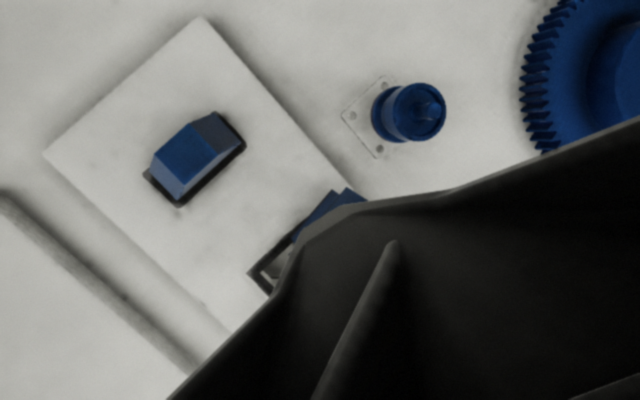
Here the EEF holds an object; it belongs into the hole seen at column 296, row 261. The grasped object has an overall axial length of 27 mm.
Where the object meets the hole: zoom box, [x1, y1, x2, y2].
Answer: [170, 90, 430, 350]
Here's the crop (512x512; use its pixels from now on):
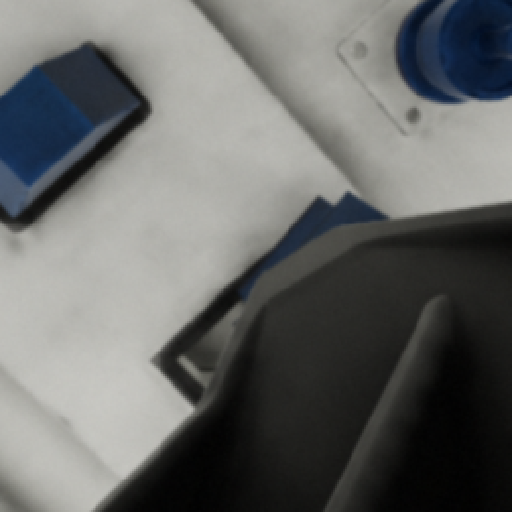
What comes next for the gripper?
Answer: Swing the object's rear end 3.8° left and 5.7° up in the image, pivoting on its leading end. Move the object 0.63 cm left and 1.11 cm down in the image. Then push it straight in.
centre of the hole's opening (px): (249, 338)
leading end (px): (299, 260)
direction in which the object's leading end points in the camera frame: [-0.27, -0.23, 0.93]
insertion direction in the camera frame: [-0.21, -0.14, 0.97]
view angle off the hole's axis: 18.2°
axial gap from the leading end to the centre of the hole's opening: 0.28 cm
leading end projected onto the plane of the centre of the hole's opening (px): (294, 256)
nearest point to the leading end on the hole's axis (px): (253, 344)
